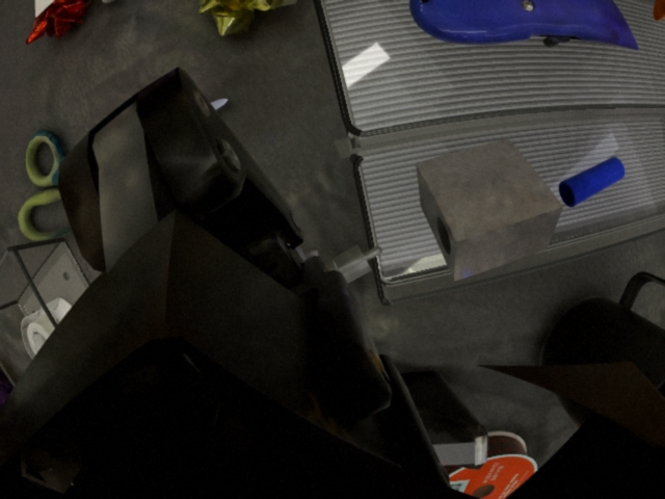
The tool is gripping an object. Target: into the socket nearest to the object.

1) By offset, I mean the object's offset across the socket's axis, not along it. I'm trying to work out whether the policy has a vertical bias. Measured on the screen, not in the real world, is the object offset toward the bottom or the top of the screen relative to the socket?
Top
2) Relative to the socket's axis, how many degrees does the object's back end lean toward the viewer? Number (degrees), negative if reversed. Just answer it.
4
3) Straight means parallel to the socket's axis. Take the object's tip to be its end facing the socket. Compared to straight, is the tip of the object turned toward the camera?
No
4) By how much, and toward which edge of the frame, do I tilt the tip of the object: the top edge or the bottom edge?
12° toward the bottom edge
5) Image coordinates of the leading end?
(381, 248)
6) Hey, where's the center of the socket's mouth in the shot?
(443, 235)
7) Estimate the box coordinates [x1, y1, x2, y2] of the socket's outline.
[436, 217, 450, 254]
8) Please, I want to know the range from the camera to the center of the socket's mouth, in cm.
14.6 cm
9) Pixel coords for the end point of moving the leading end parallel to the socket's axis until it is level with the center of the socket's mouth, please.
(443, 229)
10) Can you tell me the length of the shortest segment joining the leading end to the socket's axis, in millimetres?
3.9
